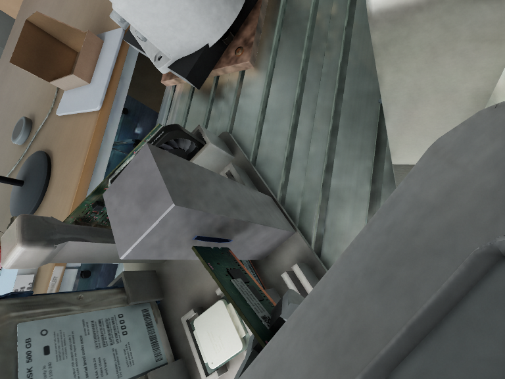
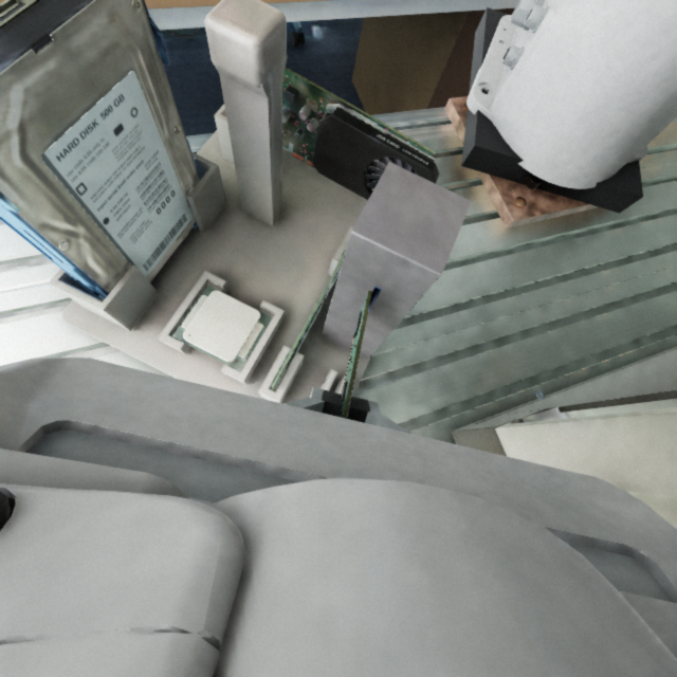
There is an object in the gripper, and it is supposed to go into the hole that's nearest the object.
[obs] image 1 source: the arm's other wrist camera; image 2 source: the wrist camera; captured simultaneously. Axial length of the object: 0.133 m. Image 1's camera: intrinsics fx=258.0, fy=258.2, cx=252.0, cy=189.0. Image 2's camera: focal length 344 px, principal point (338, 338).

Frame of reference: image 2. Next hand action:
Swing the object's tail end 13 degrees to the left, pivoting on its leading end. Shift the object 2.1 mm to the right and 2.7 mm further from the camera. Then push it straight in.
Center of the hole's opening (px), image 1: (214, 239)
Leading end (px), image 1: (211, 247)
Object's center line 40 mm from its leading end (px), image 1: (254, 303)
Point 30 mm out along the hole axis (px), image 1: (237, 286)
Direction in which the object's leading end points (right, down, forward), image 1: [-0.62, -0.55, 0.56]
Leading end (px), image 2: (364, 304)
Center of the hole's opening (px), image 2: (370, 301)
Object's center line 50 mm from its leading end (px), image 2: (344, 398)
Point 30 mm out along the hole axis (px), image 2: (346, 350)
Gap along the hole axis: 4.0 mm
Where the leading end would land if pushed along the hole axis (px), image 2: (367, 297)
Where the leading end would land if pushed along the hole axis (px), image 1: (208, 241)
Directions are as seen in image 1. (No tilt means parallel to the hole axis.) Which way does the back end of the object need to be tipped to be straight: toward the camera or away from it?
The back end needs to be tipped away from the camera.
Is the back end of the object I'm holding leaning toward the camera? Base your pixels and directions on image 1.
Yes.
